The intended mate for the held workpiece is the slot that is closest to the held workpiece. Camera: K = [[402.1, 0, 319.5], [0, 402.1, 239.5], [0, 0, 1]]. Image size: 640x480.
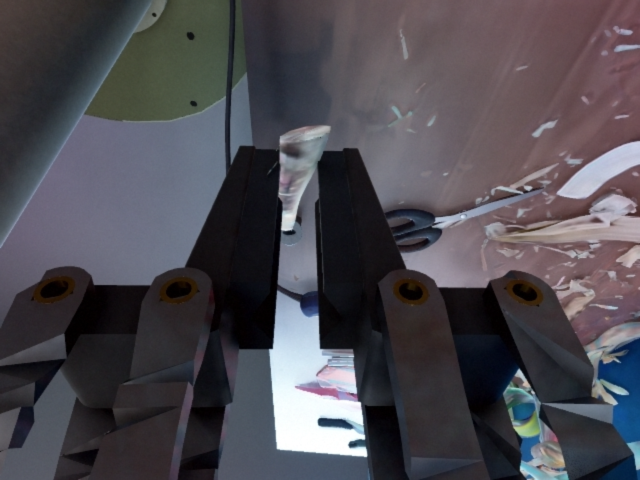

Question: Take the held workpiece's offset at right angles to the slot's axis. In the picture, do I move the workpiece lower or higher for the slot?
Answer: Move it lower in the picture.
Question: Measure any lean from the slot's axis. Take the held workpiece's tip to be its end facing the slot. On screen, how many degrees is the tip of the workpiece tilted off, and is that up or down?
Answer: 4°, down
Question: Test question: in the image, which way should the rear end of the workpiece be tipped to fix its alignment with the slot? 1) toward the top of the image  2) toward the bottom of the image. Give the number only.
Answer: 2
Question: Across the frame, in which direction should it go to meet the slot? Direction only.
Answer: right
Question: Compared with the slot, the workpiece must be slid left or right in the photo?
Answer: Right
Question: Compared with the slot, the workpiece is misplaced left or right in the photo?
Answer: Left
